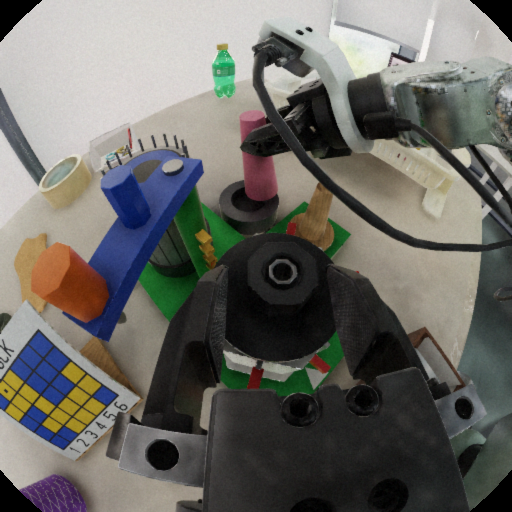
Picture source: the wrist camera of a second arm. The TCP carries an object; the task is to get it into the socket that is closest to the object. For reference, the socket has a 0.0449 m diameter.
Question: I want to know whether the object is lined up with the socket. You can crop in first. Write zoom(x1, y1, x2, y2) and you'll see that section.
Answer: zoom(180, 80, 350, 250)
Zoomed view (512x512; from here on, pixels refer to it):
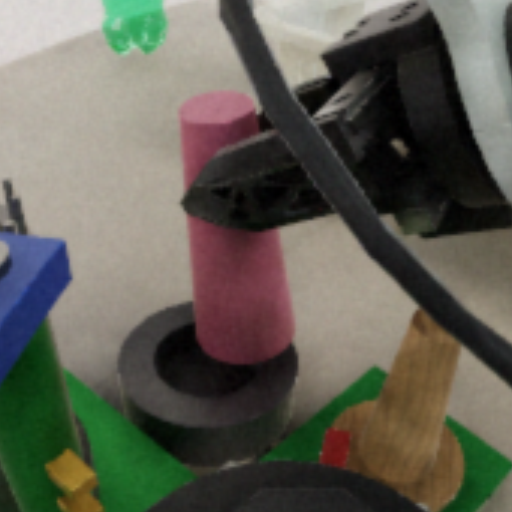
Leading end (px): (246, 327)
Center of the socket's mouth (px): (207, 357)
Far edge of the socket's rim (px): (209, 321)
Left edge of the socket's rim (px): (153, 357)
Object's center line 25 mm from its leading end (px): (240, 283)
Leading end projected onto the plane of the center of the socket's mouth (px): (245, 339)
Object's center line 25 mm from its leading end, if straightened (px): (247, 281)

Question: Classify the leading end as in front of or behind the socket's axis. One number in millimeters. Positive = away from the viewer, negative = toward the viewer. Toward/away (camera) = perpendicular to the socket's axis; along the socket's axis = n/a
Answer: 11

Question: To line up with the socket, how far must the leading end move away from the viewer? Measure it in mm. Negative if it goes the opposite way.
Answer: -11

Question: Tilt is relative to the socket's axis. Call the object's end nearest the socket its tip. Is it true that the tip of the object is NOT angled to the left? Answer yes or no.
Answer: yes

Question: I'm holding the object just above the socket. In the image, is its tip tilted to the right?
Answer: Yes

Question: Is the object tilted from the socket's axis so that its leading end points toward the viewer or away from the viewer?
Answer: Away

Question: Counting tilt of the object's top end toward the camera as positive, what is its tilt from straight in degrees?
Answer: 3.0°
